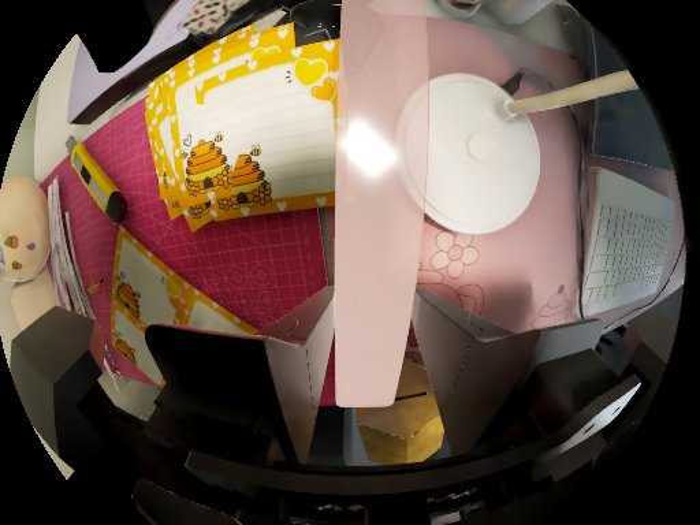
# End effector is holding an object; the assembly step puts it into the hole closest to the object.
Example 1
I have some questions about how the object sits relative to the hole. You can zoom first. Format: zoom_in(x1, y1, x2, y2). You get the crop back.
zoom_in(250, 210, 520, 480)
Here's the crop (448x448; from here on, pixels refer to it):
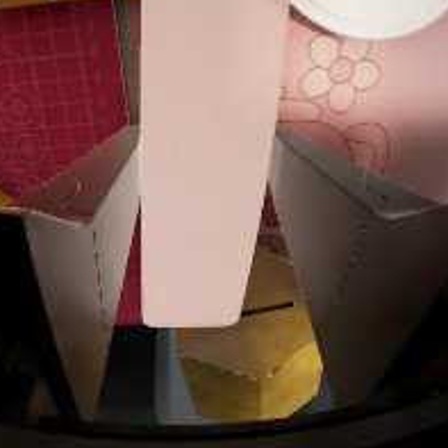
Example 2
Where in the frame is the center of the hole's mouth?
(248, 312)
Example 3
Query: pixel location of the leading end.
(190, 325)
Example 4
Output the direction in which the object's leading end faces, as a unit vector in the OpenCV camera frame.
[-0.02, 0.94, 0.35]
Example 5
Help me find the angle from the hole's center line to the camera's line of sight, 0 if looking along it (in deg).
38.2
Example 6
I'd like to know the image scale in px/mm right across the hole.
2.7
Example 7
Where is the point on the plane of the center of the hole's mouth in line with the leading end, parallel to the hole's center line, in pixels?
(191, 329)
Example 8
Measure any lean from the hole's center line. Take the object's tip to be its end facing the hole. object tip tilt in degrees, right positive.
-11.3
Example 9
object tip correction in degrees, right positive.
11.3
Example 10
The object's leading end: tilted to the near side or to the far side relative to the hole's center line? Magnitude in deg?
1.4° to the far side
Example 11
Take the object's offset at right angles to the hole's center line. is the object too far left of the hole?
yes
